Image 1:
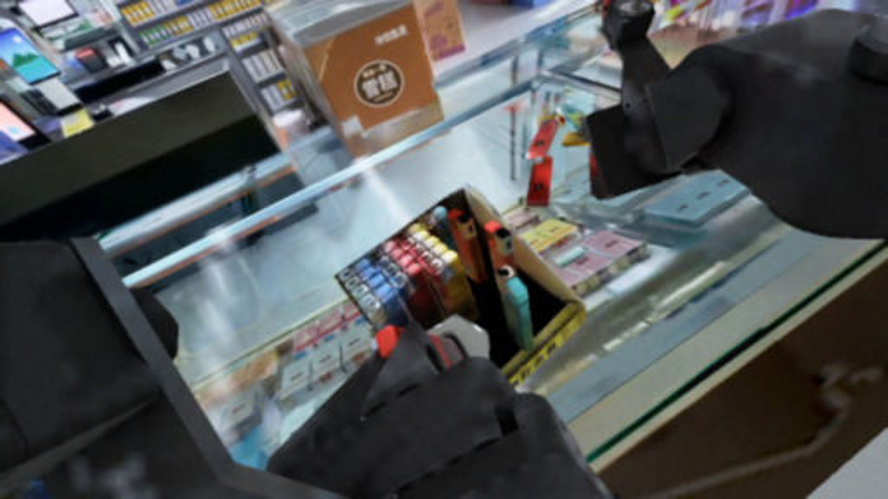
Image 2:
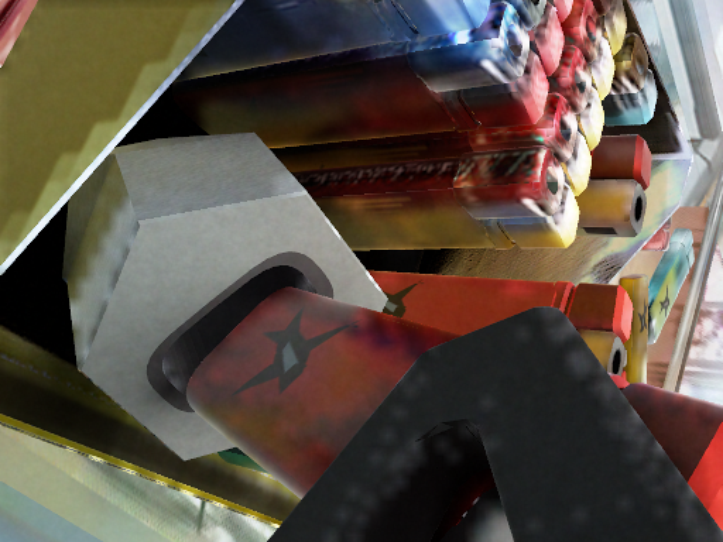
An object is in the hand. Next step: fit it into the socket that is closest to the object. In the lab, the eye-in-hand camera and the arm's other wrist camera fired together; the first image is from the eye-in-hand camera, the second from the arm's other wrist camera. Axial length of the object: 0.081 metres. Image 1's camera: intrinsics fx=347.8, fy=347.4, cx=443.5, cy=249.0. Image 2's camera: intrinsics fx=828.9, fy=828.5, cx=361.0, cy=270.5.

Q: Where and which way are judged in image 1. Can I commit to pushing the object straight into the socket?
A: Not yet. Tilt the object's rear end 17° right and 10° down in the image, pivoting on its leading end. Then guide it straight in.
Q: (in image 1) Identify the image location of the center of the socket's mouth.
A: [454, 356]
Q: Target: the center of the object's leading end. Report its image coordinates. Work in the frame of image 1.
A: [454, 357]
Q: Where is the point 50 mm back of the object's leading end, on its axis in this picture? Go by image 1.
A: [421, 355]
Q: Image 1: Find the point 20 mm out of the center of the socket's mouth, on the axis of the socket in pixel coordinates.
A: [453, 361]
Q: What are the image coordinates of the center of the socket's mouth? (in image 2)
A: [242, 333]
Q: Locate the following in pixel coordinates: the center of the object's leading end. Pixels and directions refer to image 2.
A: [249, 352]
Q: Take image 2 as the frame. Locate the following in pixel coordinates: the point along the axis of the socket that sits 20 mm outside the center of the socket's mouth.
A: [276, 404]
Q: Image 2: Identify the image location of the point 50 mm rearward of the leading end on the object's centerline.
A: [437, 448]
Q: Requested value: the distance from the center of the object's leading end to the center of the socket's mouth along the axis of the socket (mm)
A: 5.7 mm
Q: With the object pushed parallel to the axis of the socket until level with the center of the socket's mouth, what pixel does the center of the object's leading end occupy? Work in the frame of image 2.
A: [241, 334]
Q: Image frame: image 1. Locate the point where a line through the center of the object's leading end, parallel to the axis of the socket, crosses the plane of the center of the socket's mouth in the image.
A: [455, 356]
